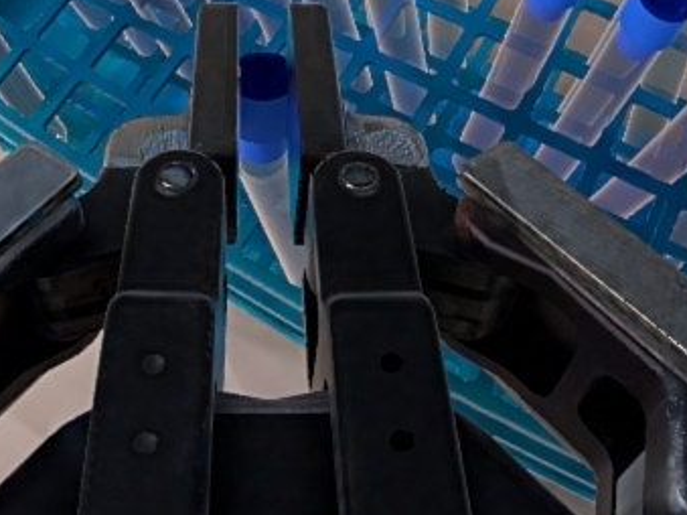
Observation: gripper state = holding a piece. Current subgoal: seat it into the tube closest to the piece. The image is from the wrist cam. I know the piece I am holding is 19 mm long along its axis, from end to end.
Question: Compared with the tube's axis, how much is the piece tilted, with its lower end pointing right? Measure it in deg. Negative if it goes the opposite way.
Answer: -14
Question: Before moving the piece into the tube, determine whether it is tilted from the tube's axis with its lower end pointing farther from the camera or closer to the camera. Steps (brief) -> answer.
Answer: Lower end at (261, 147)
10 mm back along its center line: (262, 110)
If it were straight, that would be at (252, 124)
The difference has a component of 10.9 px farther from the camera
At about 4.74 px/mm, that's 10.9 / 4.74 = 2.3 mm
Its back end leans asin(2.3 / 10) = 13° that way, so its lower end points closer to the camera
Answer: Closer
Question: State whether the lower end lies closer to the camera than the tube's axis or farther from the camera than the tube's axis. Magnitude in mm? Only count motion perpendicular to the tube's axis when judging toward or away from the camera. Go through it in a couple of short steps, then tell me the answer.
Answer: Lower end at (261, 147), tube at (262, 154)
Gap along the axis ≈ 3.9 mm
Pushed straight in, it lands at (265, 156)
Its miss has a component of 2.1 px closer to the camera
Scale that way ≈ 4.52 px/mm
Offset = 2.1 / 4.52 = 0.5 mm
Answer: Closer, 0.5 mm
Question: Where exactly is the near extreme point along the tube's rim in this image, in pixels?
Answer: (270, 176)
